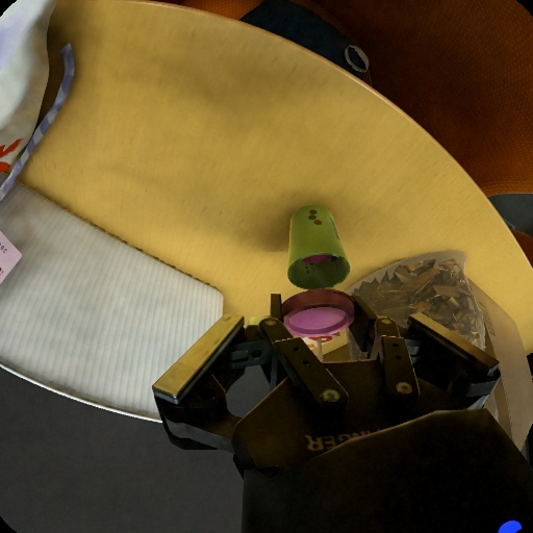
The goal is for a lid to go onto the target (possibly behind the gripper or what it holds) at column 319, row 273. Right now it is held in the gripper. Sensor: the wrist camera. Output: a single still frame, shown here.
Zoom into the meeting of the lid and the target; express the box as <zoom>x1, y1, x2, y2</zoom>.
<zoom>230, 210, 370, 350</zoom>
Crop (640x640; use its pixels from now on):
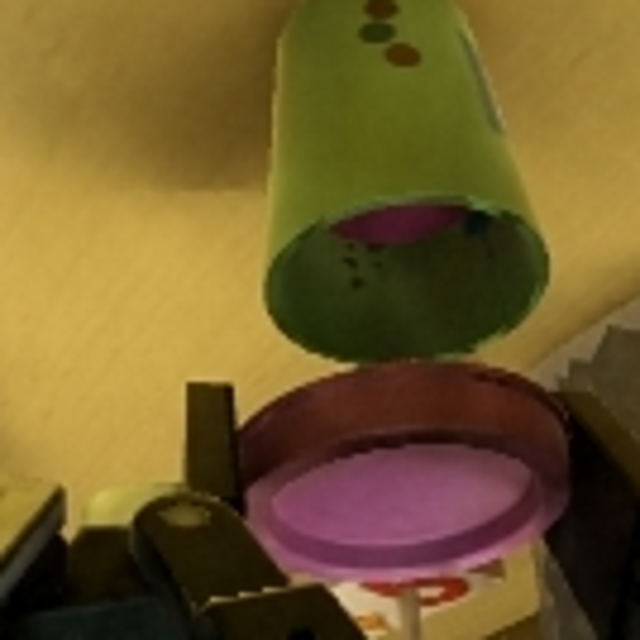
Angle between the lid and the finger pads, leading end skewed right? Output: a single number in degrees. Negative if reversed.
-1
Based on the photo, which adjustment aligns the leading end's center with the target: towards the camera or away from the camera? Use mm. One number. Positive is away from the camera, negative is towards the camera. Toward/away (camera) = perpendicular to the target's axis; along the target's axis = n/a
-0.7
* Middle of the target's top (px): (408,290)
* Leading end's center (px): (398,456)
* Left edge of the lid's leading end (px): (228,475)
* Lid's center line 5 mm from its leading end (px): (402,487)
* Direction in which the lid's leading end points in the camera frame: [0.01, -0.77, 0.63]
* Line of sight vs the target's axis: 54 deg
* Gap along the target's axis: 28.0 mm
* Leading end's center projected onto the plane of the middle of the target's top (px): (382,295)
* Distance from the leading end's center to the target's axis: 4.1 mm
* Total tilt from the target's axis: 1 deg
